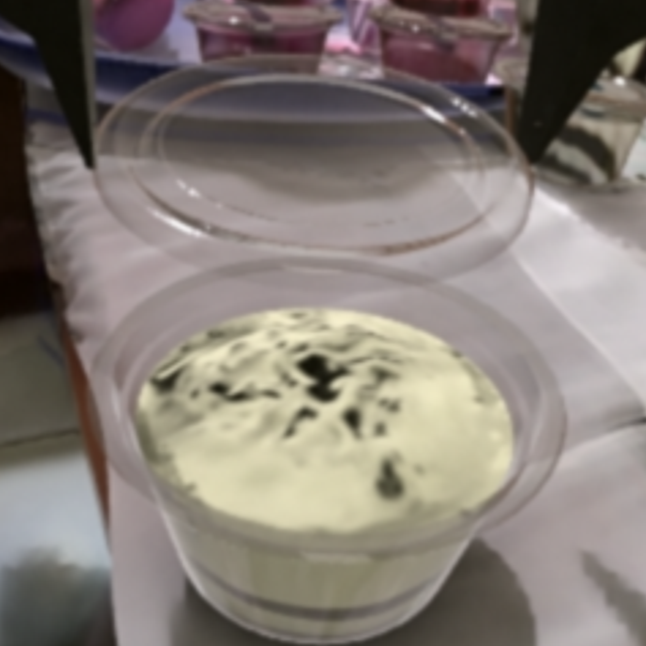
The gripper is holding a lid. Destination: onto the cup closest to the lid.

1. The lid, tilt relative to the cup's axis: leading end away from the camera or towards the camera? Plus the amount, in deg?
9° away

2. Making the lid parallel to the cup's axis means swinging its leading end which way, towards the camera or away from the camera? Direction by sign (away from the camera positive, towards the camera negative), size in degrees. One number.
-9

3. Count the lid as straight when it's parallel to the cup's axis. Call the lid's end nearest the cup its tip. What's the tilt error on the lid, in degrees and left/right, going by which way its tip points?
2° left

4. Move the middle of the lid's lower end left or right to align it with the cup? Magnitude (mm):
6 mm right

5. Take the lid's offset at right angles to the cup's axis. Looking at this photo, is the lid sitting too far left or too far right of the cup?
It's sitting too far left.

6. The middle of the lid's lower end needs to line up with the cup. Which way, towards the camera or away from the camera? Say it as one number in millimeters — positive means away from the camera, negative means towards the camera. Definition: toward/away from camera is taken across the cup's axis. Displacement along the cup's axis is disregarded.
-31

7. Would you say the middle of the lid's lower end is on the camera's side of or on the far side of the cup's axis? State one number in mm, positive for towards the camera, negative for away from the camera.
-31
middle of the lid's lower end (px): [314, 153]
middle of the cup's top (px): [330, 369]
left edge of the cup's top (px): [93, 350]
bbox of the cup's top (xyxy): [85, 255, 568, 555]
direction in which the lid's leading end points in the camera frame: [-0.10, 0.73, 0.68]

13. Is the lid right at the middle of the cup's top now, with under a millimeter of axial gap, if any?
no
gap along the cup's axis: 26 mm
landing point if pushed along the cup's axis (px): [306, 274]
